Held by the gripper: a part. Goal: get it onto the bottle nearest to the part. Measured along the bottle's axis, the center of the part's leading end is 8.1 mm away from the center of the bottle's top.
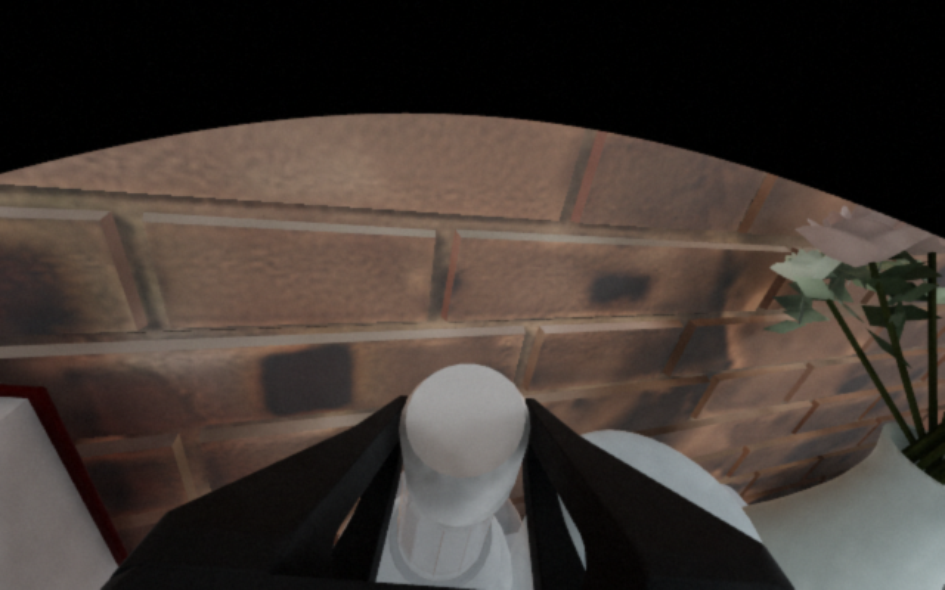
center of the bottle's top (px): (451, 482)
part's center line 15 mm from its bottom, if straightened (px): (469, 429)
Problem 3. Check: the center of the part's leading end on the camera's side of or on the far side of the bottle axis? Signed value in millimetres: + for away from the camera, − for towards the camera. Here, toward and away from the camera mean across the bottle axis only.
+2.6
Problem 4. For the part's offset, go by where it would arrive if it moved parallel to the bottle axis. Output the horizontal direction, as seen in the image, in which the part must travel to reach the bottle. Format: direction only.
left
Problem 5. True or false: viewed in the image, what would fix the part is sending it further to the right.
False
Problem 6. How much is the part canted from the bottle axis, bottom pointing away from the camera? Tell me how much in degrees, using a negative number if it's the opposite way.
+15
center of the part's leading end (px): (461, 461)
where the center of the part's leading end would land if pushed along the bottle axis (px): (458, 477)
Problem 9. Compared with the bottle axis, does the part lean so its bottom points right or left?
right
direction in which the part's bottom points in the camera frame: [-0.06, 0.72, 0.69]
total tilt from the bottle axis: 15 degrees
